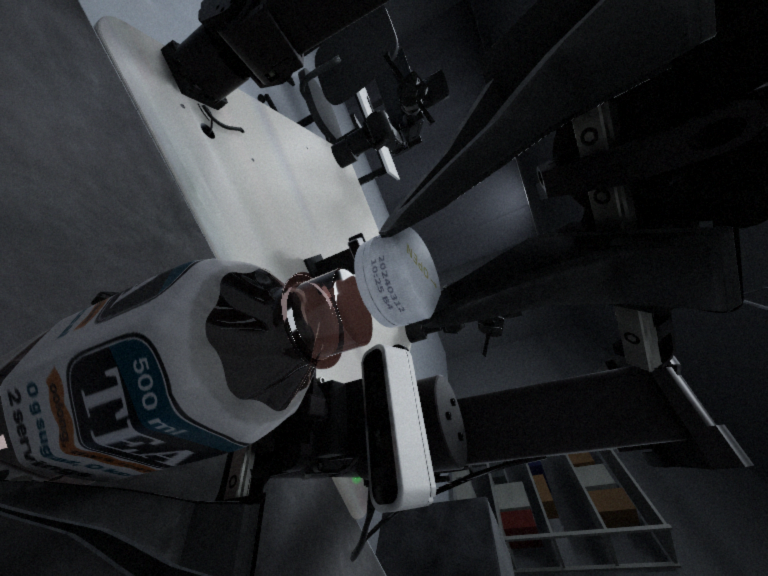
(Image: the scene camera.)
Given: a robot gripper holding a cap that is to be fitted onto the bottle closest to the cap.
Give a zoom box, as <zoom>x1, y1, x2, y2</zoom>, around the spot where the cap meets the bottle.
<zoom>270, 220, 430, 380</zoom>
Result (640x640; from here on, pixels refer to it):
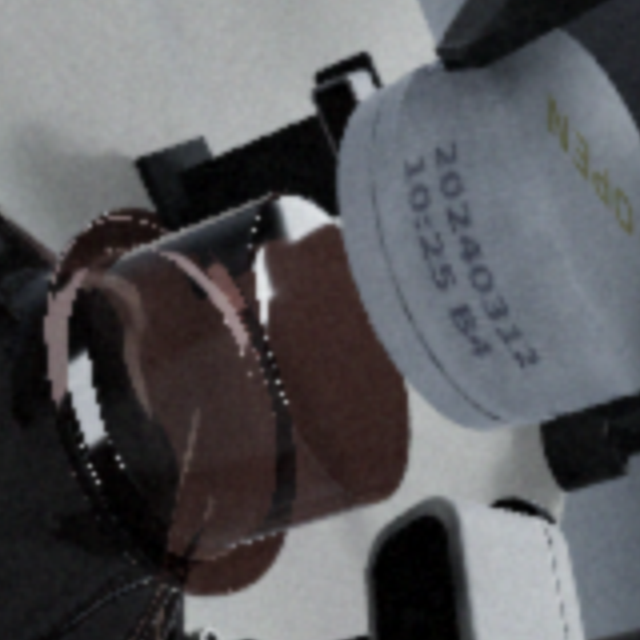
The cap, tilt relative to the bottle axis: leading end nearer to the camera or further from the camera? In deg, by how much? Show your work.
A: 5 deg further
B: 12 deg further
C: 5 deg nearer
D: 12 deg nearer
If it were straight, the cap would be seen about 74° from end-on
It's seen about 62° from end-on
Its rear end leans 74 - 62 = 12° nearer to the camera, so its leading end points further from the camera
Answer: B
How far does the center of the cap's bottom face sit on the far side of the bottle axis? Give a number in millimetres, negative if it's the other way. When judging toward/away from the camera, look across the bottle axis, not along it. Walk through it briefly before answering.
Leading end at (448, 256), bottle at (341, 343)
Gap along the axis ≈ 7.0 mm
Pushed straight on, it lands at (374, 283)
Its miss has a component of 51.1 px further from the camera
Scale that way ≈ 4.5 px/mm
Offset = 51.1 / 4.5 = 11.4 mm
Answer: 11.4
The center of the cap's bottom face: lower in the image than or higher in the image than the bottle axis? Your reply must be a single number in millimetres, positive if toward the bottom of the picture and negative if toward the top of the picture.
-3.6
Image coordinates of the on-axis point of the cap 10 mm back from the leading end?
(552, 219)
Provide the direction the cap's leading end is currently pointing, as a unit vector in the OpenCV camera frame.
[-0.84, 0.29, 0.47]
